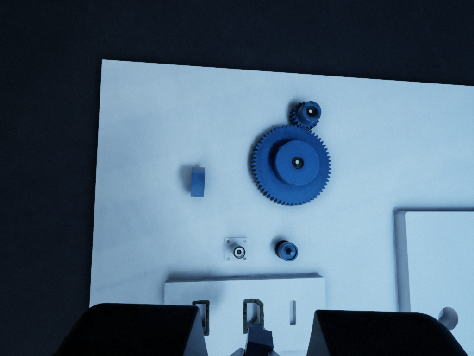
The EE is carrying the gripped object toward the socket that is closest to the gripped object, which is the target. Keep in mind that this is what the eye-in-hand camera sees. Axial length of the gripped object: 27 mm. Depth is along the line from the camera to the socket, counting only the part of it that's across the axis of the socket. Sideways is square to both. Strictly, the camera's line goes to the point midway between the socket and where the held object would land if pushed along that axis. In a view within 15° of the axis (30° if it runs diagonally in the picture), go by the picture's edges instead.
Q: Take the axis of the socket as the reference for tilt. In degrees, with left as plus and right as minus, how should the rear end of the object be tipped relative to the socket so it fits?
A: -12°

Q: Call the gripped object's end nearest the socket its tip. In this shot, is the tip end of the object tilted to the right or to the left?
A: It's tilted to the right.

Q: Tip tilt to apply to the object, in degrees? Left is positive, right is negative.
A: +12°

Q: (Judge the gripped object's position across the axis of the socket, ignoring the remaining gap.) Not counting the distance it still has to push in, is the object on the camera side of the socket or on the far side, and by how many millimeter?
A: On the camera side, 8.1 mm.

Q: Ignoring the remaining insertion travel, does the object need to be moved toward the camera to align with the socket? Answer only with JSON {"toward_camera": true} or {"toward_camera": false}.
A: {"toward_camera": false}

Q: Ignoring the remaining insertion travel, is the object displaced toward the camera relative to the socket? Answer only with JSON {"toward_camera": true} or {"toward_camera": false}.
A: {"toward_camera": true}

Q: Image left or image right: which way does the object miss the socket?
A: Image left

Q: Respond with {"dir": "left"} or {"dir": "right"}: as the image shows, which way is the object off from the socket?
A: {"dir": "left"}

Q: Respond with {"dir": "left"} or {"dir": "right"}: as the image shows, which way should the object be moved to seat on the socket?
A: {"dir": "right"}
